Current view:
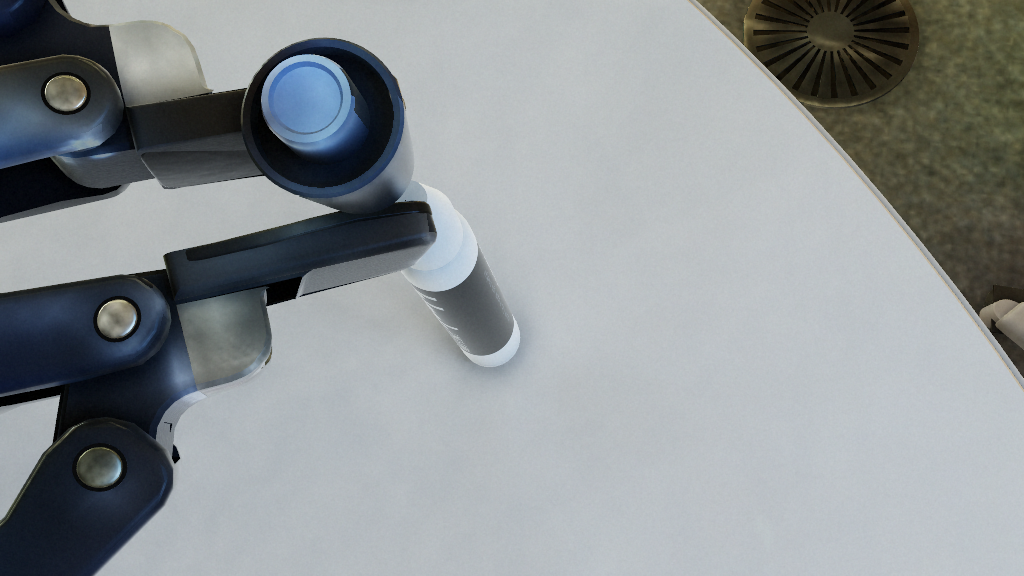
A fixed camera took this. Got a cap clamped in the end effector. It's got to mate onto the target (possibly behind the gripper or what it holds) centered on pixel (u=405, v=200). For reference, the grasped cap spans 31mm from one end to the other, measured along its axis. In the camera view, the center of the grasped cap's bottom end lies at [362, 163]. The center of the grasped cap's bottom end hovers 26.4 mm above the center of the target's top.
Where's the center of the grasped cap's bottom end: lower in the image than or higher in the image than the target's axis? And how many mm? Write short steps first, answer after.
Bottom at [362, 163], target at [405, 200]
Gap along the axis ≈ 26.4 mm
Pushed straight on, it lands at [405, 227]
Its miss has a component of 27.5 px down in the image
Scale that way ≈ 5.25 px/mm
Offset = 27.5 / 5.25 = 5.2 mm
Answer: 5.2 mm lower
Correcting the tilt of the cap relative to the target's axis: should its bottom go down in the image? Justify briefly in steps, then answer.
Bottom at [362, 163]
30 mm back along its center line: [307, 99]
If it were straight, that would be at [281, 44]
The difference has a component of 53.2 px down in the image
At about 8.16 px/mm, that's 53.2 / 8.16 = 6.5 mm
Its back end leans asin(6.5 / 30) = 13° that way, so its bottom points up in the image
Answer: yes
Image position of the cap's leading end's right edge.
[415, 161]
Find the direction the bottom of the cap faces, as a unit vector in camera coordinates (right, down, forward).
[0.01, 0.07, 1.00]
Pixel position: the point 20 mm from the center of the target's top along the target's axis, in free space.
[374, 150]
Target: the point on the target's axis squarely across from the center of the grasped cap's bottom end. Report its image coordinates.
[362, 130]
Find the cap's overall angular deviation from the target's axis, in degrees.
14
